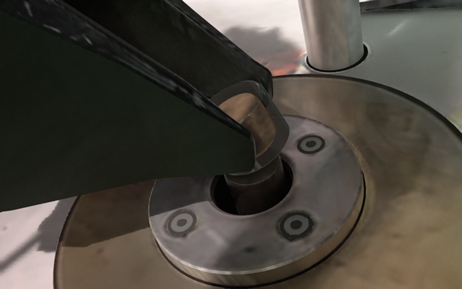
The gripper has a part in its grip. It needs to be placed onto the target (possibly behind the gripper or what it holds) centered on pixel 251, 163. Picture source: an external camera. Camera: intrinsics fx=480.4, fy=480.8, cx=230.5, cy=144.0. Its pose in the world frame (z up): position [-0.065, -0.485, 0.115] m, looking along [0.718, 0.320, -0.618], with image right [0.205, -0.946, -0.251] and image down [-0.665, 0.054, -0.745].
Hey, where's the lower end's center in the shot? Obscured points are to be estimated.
[255, 146]

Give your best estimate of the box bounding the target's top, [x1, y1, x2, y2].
[222, 143, 280, 185]

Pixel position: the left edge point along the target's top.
[222, 172]

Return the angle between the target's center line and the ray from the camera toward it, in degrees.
49.0°

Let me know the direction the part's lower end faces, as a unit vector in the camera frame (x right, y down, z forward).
[0.53, 0.68, 0.51]

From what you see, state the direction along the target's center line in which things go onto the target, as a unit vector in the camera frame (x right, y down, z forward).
[0.25, 0.75, 0.62]

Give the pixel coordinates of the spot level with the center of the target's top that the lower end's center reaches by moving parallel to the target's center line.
[258, 156]

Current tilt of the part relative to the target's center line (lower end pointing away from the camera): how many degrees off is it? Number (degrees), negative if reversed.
-5.3

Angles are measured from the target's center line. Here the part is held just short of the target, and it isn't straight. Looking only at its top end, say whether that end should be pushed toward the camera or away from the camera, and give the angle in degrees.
Toward the camera, 5.3°

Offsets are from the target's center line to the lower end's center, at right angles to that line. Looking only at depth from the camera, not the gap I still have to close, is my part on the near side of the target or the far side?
It's on the far side.

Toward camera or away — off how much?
2 mm away from the camera.

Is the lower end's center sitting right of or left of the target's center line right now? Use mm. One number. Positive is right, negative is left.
3

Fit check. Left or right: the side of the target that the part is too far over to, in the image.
Right

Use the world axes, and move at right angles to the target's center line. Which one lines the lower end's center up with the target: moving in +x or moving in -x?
-x

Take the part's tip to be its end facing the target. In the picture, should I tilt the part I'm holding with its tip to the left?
Yes

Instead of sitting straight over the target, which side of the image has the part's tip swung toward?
Right

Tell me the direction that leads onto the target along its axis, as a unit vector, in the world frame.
[0.00, 0.00, -1.00]

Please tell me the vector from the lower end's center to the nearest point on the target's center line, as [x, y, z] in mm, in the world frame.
[-3.1, 1.7, 0.0]
